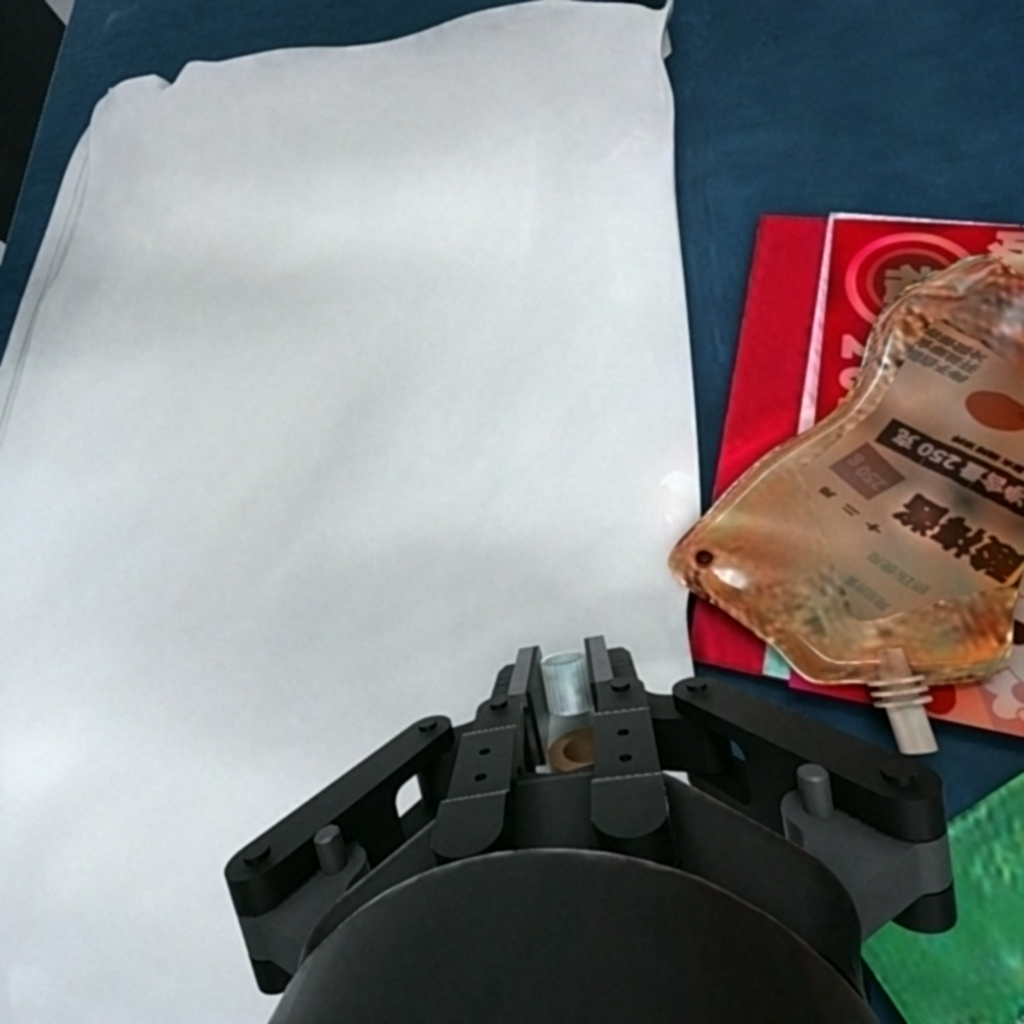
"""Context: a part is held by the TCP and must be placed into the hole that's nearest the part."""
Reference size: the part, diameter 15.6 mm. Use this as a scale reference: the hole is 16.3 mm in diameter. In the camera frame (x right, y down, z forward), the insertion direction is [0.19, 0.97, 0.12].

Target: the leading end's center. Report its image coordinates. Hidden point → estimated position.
(572, 707)

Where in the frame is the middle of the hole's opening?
(587, 748)

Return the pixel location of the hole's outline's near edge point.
(590, 762)

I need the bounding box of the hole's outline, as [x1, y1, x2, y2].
[562, 734, 613, 763]

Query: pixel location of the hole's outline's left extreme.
(562, 752)

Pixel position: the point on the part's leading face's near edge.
(574, 716)

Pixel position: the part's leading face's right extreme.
(596, 703)

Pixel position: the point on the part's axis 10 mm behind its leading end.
(567, 677)

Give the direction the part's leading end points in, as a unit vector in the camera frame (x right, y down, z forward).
[0.18, 0.98, -0.01]

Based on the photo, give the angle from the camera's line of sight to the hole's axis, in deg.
60

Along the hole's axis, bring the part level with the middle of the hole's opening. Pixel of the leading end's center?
(579, 741)

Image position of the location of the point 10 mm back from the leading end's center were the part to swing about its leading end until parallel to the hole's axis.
(567, 678)

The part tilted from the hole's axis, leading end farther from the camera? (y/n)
no

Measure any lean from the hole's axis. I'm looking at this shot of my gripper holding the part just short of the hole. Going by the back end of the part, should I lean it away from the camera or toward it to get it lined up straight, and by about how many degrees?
Toward the camera, 8°

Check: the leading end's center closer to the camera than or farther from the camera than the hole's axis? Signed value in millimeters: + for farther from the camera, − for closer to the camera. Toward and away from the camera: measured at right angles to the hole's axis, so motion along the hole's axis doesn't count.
5.0
